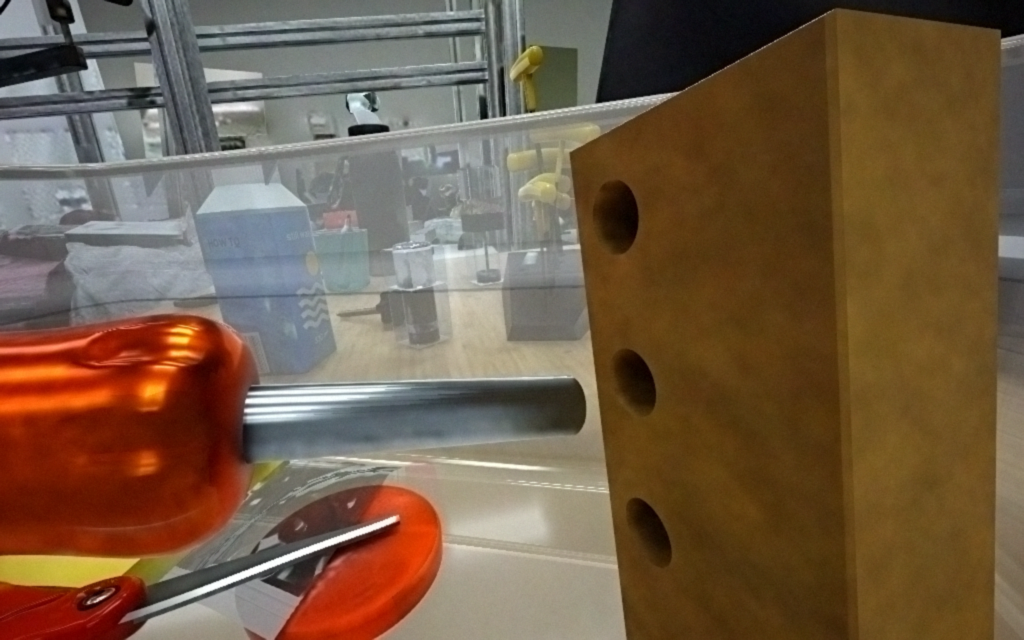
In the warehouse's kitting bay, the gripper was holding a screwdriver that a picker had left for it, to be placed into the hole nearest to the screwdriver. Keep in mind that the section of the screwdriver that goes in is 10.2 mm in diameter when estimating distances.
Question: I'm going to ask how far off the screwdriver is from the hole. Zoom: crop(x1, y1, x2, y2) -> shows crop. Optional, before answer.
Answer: crop(340, 200, 760, 620)
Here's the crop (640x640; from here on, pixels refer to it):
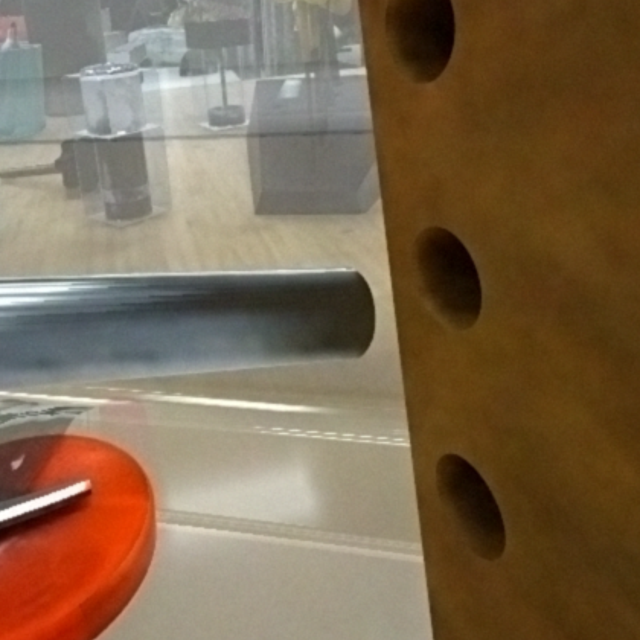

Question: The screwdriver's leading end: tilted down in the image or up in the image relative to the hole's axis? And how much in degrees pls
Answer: 11° down

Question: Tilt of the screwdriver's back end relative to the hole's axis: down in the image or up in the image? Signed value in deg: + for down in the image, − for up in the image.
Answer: -11

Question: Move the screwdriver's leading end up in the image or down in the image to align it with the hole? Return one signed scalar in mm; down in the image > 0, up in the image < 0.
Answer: -0.8

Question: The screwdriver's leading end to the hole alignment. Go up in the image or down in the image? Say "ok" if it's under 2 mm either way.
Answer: ok

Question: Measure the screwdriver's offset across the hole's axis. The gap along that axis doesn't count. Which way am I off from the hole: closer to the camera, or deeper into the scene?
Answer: Deeper into the scene.

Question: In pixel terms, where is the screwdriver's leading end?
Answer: (354, 312)

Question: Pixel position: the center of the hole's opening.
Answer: (444, 278)

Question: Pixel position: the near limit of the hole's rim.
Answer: (476, 269)

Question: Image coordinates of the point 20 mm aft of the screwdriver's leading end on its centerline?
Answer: (181, 322)

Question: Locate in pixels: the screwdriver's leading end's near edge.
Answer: (377, 306)

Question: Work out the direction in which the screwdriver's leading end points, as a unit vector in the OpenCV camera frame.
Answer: [0.93, 0.02, 0.36]

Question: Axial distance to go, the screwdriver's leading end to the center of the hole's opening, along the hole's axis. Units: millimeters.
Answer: 11.7 mm

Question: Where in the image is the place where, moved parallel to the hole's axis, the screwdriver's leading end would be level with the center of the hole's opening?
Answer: (438, 287)

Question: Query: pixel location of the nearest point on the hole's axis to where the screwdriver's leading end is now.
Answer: (359, 303)

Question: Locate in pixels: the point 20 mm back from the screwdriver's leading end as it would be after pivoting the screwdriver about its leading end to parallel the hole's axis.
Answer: (186, 361)
